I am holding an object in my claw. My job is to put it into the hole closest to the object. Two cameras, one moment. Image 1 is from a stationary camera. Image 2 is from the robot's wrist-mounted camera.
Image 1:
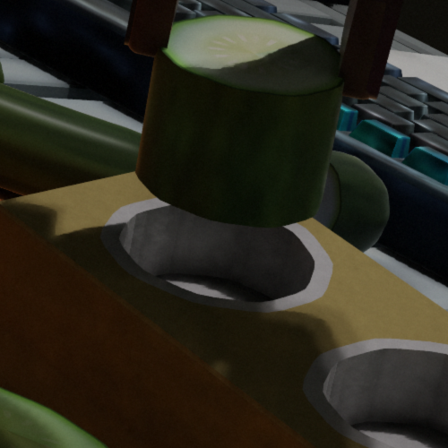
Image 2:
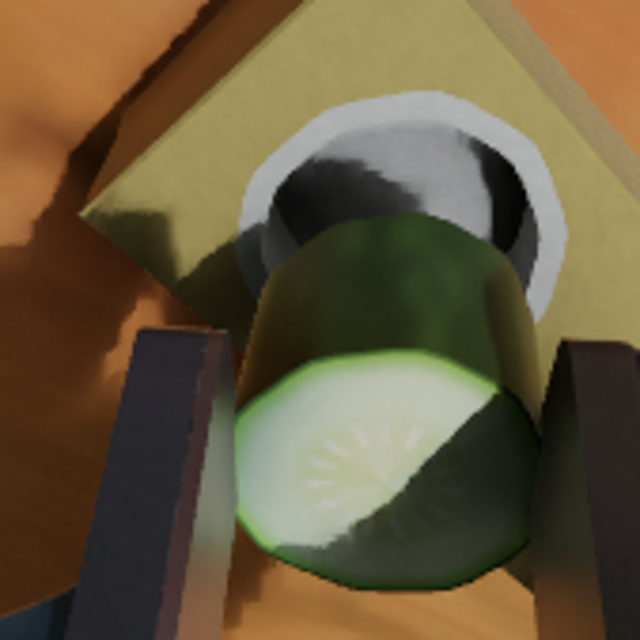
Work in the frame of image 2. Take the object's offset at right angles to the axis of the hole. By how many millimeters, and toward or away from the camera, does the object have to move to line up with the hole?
2.7 mm toward the camera.
